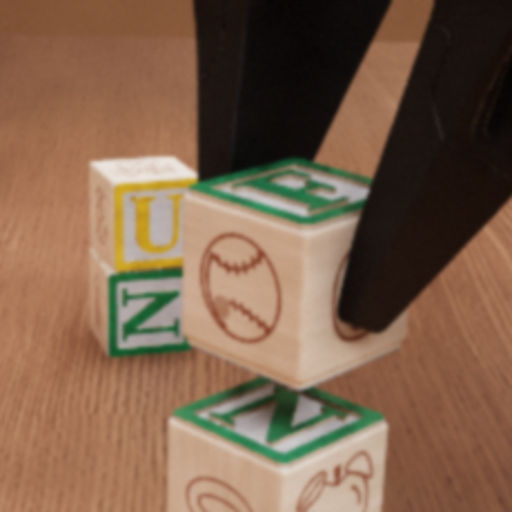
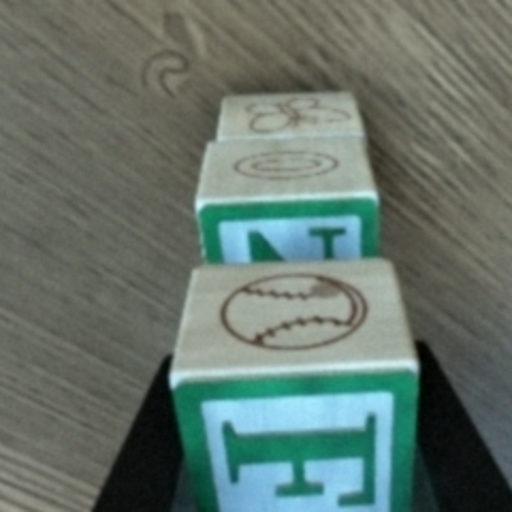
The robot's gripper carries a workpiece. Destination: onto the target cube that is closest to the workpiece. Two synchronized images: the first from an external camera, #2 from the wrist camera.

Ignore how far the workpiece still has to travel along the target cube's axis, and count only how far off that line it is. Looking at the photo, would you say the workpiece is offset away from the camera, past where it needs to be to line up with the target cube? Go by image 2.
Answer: Yes
